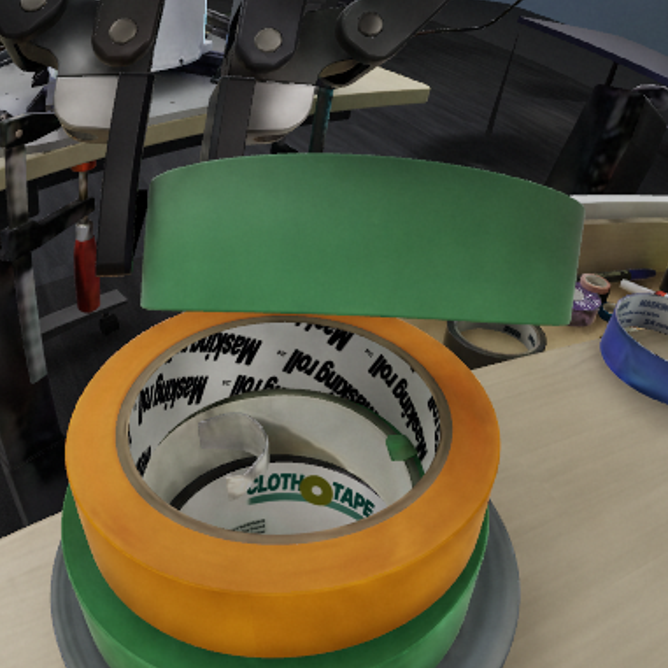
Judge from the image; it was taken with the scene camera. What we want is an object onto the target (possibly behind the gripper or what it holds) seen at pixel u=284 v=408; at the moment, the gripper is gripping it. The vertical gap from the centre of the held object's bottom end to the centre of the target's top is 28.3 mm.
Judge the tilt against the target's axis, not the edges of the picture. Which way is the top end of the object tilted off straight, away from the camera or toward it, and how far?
Away from the camera, 29.3 degrees
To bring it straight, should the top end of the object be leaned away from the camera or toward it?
Lean it 29.3 degrees toward the camera.
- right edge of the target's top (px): (501,420)
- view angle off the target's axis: 50.4°
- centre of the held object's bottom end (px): (356,306)
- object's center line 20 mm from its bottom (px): (365,214)
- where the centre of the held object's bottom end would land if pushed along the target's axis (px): (344,407)
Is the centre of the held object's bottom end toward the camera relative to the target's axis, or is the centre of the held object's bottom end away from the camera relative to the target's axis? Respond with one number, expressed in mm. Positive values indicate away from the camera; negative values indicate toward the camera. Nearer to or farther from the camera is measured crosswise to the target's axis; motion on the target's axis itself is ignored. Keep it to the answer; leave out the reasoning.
+1
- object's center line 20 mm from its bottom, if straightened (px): (369,222)
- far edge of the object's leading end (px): (351,300)
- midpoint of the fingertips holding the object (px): (166,266)
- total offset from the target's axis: 14 mm
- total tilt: 29.3°
